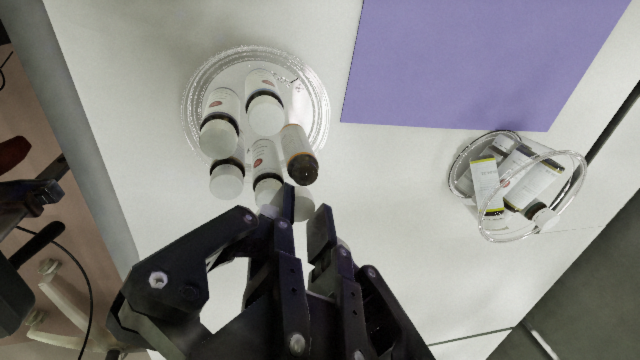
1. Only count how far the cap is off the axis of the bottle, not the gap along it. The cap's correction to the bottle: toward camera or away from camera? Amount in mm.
Toward camera, 6 mm.
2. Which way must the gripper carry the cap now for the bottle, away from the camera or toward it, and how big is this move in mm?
Toward the camera, 6 mm.
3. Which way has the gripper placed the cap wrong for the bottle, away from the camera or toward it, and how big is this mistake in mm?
Away from the camera, 6 mm.
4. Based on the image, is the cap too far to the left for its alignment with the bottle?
Yes
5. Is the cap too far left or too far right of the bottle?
left
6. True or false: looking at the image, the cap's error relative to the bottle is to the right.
False
